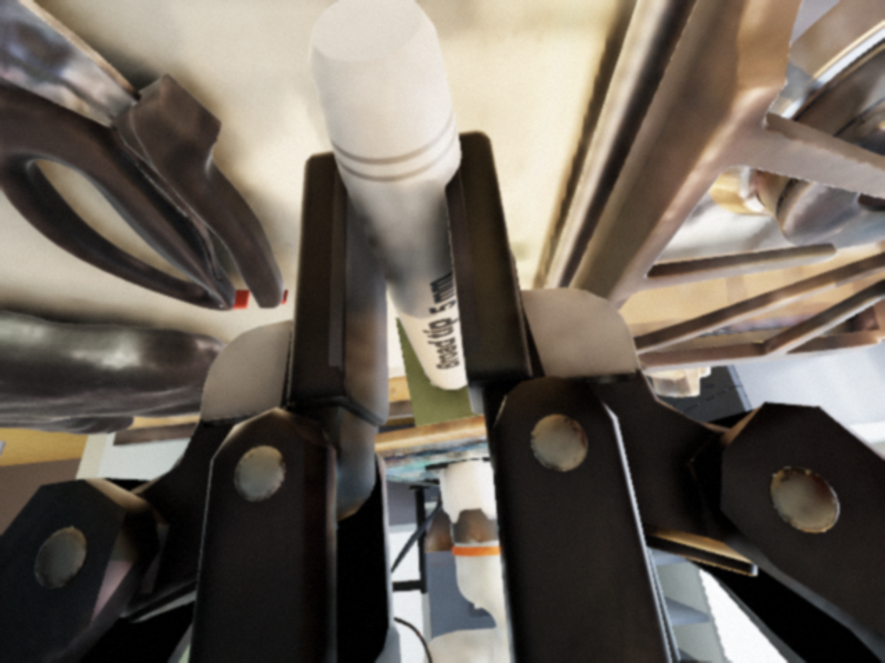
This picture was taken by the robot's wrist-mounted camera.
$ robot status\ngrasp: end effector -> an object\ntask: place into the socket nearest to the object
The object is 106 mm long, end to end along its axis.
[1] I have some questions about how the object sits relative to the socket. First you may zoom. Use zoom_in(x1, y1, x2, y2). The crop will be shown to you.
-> zoom_in(350, 280, 610, 540)
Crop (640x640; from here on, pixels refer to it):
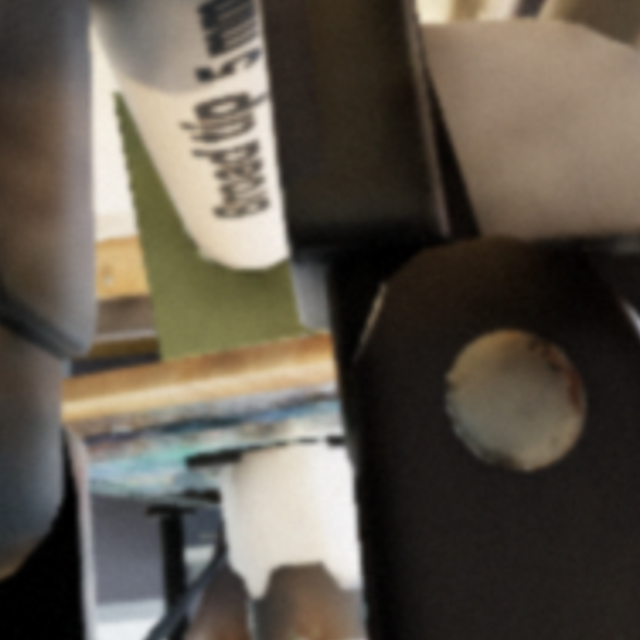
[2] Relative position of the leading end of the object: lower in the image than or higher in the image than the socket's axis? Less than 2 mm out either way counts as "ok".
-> ok
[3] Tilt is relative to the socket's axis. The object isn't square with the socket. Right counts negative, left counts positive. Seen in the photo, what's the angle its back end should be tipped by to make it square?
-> -4°
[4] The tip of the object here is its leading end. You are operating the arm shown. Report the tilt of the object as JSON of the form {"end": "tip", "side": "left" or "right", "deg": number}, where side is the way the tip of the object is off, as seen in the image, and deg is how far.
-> {"end": "tip", "side": "right", "deg": 4}
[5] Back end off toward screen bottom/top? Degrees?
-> Toward screen top, 20°
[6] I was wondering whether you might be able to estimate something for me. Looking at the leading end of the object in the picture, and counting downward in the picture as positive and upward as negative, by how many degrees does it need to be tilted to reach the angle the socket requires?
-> -20°
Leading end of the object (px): x=248, y=206
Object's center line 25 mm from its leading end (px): x=231, y=139
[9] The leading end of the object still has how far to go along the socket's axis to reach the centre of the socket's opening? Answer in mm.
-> Unclear from nearly end-on: probably 0 to 13 mm. A side view would settle it.
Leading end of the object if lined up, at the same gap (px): x=247, y=211
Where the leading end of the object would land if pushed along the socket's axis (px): x=249, y=204
